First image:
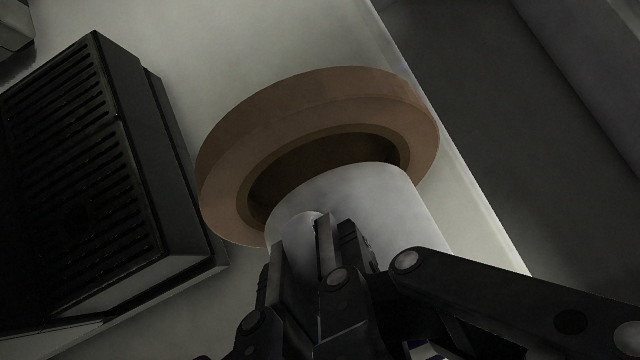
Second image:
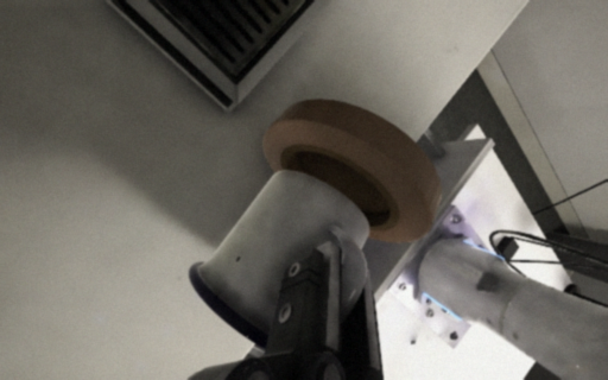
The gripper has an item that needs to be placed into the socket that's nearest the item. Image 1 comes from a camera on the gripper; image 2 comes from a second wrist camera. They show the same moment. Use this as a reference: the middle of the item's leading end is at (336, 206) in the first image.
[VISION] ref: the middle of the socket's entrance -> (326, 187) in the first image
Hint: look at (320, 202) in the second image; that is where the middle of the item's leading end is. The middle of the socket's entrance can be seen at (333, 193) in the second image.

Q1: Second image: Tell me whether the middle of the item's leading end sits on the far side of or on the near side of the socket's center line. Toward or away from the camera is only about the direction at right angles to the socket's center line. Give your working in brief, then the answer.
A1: The second image: leading end at (320, 202), socket at (333, 193)
The first image: leading end at (336, 206), socket at (326, 187)
Let g be the gap along the axis, d the offset away from the second image's camera, and s the offset to the right in the second image
s ≈ -3.9 mm
In the second image it looks 10.7 mm out along the axis: 0.91 g + 0.41 d + 0.01 s = 10.7
In the first image it looks 1.2 mm across the axis (right is positive): 0.61 d + 0.79 s = 1.2
Solving: g = 8.6 mm, d = 7.0 mm
Answer: far side

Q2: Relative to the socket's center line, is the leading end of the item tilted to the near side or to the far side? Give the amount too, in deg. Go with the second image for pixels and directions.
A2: near side, 2°

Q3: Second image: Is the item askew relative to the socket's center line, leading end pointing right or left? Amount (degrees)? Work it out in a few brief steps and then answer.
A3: Leading end at (320, 202)
50 mm back along its center line: (283, 262)
If it were straight, that would be at (282, 261)
The difference has a component of 1.7 px right
At about 1.51 px/mm, that's 1.7 / 1.51 = 1.1 mm
Its back end leans asin(1.1 / 50) = 1° that way, so its leading end points left
Answer: left, 1°
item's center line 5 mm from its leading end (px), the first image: (339, 214)
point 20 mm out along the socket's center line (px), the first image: (338, 219)
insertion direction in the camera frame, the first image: [-0.30, -0.79, 0.53]
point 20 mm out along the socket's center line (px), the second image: (318, 215)
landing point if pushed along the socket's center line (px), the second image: (326, 193)
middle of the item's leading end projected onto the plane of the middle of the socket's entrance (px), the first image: (330, 193)
